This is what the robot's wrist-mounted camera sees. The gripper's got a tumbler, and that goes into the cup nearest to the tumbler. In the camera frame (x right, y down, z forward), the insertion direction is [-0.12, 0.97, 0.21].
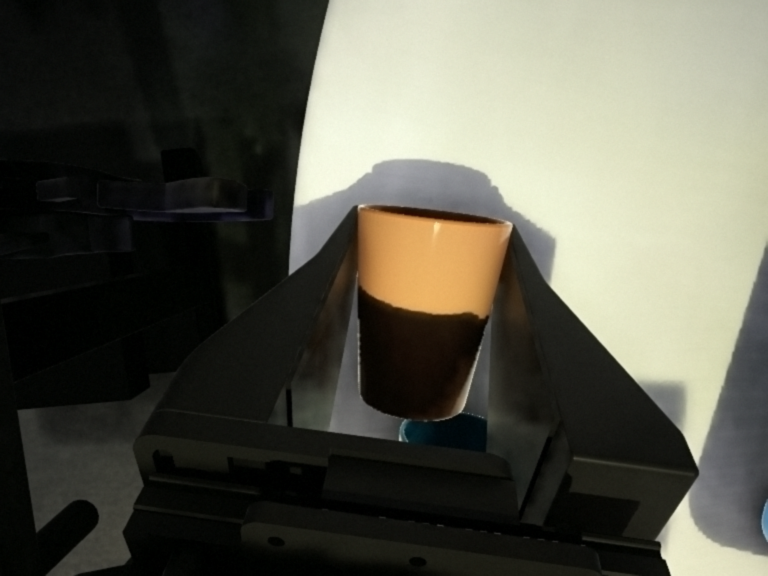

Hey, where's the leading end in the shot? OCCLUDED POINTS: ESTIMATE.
(411, 398)

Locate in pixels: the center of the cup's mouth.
(461, 437)

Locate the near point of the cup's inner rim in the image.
(459, 467)

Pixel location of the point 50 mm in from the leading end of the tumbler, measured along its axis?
(433, 223)

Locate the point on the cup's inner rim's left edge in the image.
(404, 426)

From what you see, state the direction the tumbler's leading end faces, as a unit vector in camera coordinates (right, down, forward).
[-0.11, 0.97, 0.20]

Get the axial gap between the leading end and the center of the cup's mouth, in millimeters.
21.0 mm

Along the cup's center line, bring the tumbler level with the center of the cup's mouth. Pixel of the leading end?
(401, 464)

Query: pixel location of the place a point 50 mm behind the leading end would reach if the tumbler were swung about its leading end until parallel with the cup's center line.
(435, 224)

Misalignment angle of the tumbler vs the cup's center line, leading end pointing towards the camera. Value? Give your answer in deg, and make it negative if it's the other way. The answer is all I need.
1

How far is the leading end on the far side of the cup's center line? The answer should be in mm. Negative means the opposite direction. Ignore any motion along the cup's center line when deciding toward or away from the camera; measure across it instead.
-24.3

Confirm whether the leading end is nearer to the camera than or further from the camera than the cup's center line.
nearer
